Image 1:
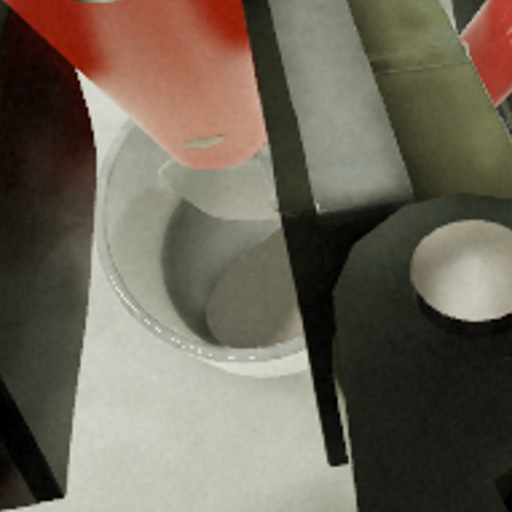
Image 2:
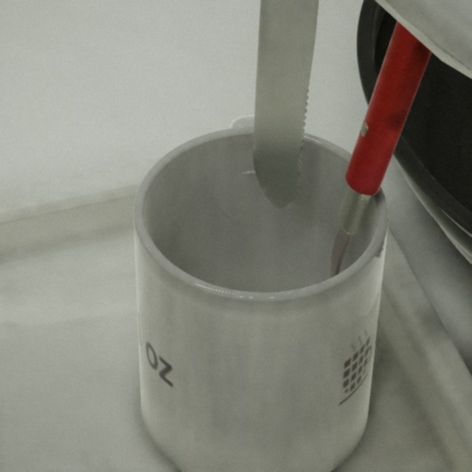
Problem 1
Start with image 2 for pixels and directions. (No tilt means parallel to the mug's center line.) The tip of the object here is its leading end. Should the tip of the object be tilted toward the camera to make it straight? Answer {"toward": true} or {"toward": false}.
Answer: {"toward": true}

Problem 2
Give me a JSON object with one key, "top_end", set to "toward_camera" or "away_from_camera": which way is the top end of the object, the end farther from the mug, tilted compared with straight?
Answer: {"top_end": "toward_camera"}

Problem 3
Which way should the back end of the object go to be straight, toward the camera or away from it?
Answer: Away from the camera, by 5°.

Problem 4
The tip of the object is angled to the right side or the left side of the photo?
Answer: It is angled to the left side.

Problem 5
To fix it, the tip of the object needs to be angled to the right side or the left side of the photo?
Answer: It needs to be angled to the right side.

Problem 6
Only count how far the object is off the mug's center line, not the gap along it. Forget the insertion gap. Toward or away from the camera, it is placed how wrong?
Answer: Too much toward the camera

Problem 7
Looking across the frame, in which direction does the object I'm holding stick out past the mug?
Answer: To the right.

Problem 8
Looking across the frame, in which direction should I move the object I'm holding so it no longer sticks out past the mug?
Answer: To the left.
